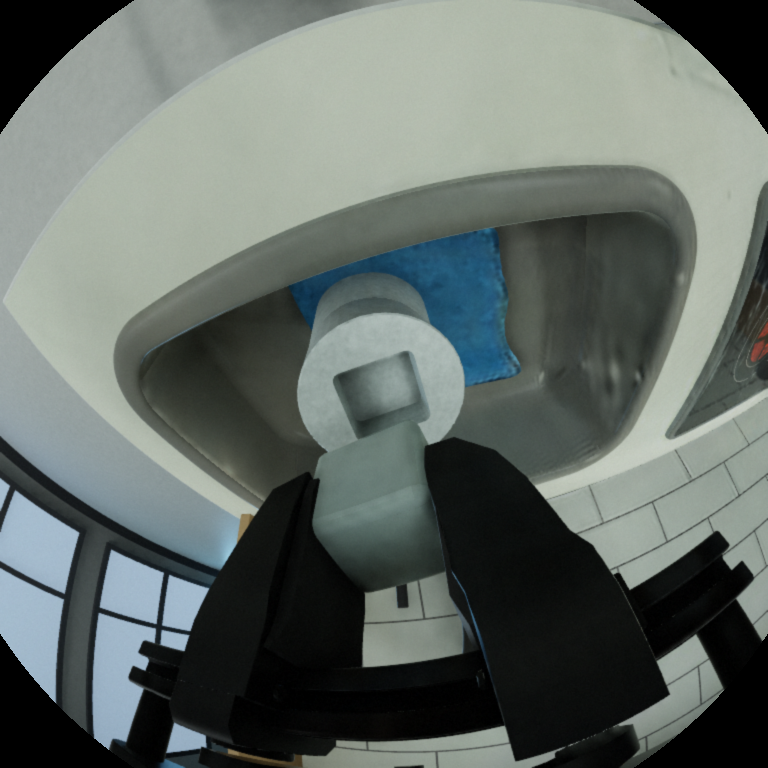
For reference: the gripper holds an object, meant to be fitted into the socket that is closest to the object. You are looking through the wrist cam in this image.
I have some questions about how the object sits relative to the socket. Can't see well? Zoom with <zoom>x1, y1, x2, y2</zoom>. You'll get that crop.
<zoom>190, 260, 560, 630</zoom>
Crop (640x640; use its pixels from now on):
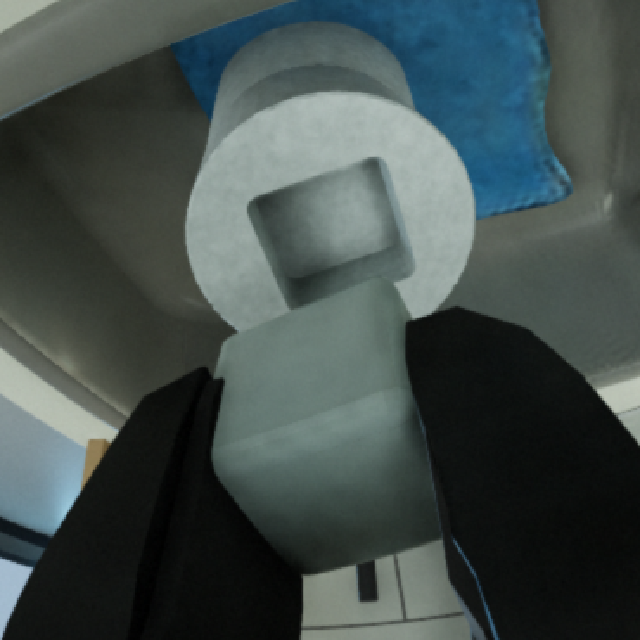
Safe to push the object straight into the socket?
No. Tilt the object's back end 6° to the right, pivoting on its leading end. Turn it 9° clockwise, as seen from its back end. Move the object 4 mm to the right and 1 mm nearer to the camera. Then guide it straight in.
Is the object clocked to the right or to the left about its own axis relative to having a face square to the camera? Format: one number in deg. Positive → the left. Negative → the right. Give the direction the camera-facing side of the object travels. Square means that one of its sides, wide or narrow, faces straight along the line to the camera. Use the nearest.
25
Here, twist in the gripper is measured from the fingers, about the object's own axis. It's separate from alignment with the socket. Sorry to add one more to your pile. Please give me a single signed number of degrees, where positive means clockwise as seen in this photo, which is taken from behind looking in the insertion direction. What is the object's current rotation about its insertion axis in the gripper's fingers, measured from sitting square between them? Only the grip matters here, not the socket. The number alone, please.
-8
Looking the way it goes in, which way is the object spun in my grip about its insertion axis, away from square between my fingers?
Counterclockwise
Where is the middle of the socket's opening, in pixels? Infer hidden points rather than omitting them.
[335, 240]
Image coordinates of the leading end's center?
[340, 368]
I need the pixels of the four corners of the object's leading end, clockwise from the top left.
[218, 335], [385, 264], [452, 393], [304, 447]
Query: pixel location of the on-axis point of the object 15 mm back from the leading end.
[342, 448]
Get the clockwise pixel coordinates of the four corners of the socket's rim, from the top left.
[242, 201], [383, 152], [419, 274], [292, 317]
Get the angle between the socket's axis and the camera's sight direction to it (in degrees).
27
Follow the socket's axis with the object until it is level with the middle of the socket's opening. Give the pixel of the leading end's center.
[315, 251]
